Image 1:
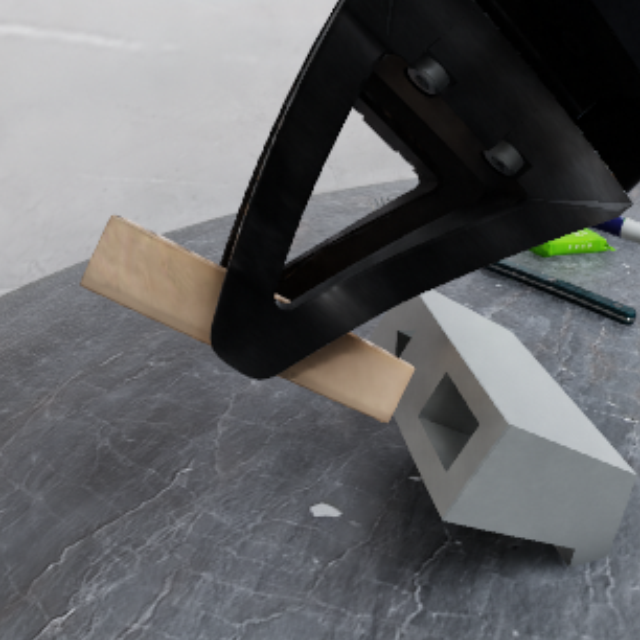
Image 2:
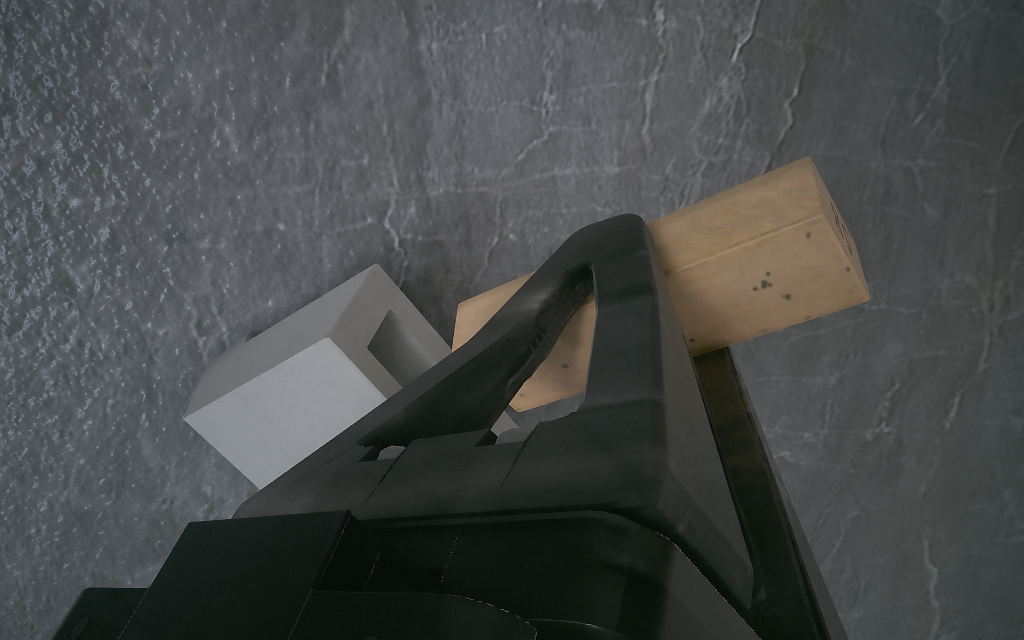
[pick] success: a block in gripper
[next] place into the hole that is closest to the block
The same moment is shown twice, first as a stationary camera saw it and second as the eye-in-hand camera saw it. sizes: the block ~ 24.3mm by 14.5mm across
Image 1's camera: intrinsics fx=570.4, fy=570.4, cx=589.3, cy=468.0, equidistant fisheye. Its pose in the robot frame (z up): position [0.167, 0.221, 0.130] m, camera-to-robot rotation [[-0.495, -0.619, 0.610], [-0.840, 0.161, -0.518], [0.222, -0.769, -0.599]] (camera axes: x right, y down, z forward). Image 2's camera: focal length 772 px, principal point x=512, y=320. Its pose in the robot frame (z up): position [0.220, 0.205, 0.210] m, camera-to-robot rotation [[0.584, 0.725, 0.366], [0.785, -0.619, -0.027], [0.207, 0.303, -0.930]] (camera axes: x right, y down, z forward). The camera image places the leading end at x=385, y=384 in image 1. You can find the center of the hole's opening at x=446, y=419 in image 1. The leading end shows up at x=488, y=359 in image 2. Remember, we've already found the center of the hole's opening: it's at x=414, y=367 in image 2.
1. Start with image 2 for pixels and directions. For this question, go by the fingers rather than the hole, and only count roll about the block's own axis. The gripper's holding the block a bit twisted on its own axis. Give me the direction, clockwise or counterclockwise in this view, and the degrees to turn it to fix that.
Clockwise, 8°
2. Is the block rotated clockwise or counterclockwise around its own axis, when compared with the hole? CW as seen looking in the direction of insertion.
Counterclockwise
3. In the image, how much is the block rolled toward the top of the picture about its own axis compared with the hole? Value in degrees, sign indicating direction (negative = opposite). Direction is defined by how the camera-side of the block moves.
-17
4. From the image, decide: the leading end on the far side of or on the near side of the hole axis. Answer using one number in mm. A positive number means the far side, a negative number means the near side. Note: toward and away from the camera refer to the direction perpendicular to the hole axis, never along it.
2
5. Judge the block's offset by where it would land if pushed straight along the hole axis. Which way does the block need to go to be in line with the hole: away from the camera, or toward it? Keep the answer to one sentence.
It needs to go toward the camera.
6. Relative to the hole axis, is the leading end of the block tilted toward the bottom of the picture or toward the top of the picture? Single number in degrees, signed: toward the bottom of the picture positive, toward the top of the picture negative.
-4
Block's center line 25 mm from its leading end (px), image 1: x=297, y=341
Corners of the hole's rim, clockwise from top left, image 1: x=446, y=371, x=480, y=424, x=446, y=472, x=417, y=415
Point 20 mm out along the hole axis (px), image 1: x=380, y=395
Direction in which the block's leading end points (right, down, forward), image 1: [0.62, 0.31, 0.72]
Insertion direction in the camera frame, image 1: [0.62, 0.23, 0.74]
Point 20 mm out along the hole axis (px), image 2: x=482, y=333
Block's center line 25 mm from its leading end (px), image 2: x=587, y=322
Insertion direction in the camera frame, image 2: [-0.79, 0.39, 0.48]
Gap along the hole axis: 17 mm
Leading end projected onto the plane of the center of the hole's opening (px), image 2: x=429, y=387
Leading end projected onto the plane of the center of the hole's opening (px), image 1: x=440, y=405
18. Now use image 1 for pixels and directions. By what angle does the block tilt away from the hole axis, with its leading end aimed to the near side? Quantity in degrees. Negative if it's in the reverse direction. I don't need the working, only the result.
2
